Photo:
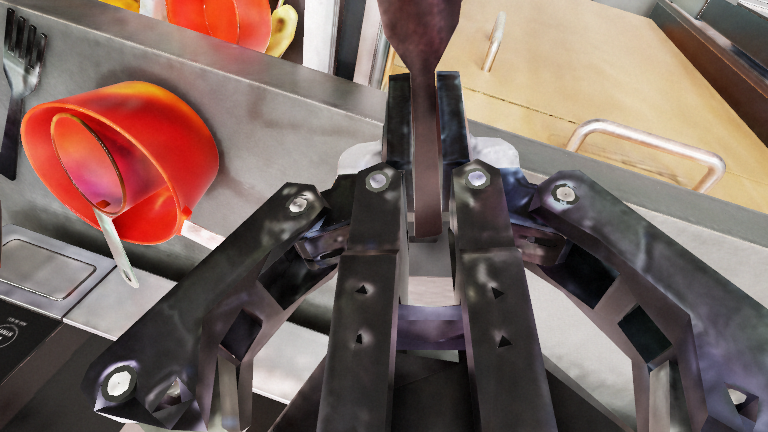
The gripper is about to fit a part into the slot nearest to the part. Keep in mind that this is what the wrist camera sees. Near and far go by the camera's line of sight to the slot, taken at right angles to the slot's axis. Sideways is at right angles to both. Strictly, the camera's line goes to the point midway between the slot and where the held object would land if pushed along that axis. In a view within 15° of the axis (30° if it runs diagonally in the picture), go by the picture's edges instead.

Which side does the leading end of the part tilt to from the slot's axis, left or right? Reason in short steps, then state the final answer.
Leading end at [428, 235]
50 mm back along its center line: [425, 172]
If it were straight, that would be at [400, 177]
The difference has a component of 24.9 px right
At about 2.57 px/mm, that's 24.9 / 2.57 = 9.7 mm
Its rear end leans asin(9.7 / 50) = 11° that way, so its leading end points left
So: Left
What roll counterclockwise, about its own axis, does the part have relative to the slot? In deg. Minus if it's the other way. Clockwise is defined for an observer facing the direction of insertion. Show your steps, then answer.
Across its leading end, its midline runs from [415, 237] to [441, 233]
Matched to the slot, that would run from [415, 234] to [441, 236]
So it's rolled about 16° counterclockwise
So: 16
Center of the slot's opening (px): [422, 239]
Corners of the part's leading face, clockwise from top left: [415, 235], [440, 231], [441, 235], [415, 239]
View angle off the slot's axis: 30 deg
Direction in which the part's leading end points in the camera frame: [0.11, 0.53, 0.84]
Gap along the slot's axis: 2.6 mm
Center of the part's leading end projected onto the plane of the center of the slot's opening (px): [429, 237]
